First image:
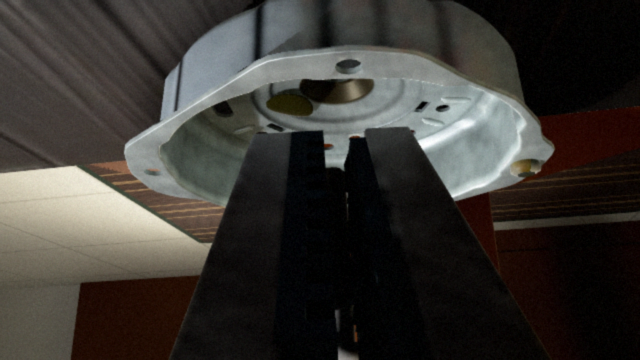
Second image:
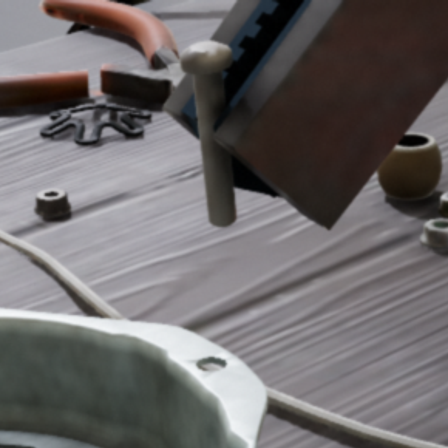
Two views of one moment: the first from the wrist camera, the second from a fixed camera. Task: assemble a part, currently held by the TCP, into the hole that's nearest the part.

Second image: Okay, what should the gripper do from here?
Swing the part's back end 4.0° to the right and 3.8° away from the viewer, pivoting on its leading end. Shift the part 2 mm to the left and 6 mm toward the viewer. Then push it straight in.
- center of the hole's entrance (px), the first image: [349, 66]
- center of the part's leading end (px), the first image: [331, 169]
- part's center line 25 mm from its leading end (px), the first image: [340, 344]
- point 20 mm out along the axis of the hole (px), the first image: [354, 176]
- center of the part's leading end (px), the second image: [223, 223]
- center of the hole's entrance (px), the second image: [211, 364]
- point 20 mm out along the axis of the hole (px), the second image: [207, 243]
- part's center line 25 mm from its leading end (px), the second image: [206, 63]
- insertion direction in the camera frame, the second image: [0.07, 0.88, 0.48]
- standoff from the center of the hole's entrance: 21 mm
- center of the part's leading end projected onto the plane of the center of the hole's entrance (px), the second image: [226, 346]
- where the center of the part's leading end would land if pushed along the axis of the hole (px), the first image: [327, 51]

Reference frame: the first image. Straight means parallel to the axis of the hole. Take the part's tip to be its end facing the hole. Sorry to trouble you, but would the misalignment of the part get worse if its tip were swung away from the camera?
No

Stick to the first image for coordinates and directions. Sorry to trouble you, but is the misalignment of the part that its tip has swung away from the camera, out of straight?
No
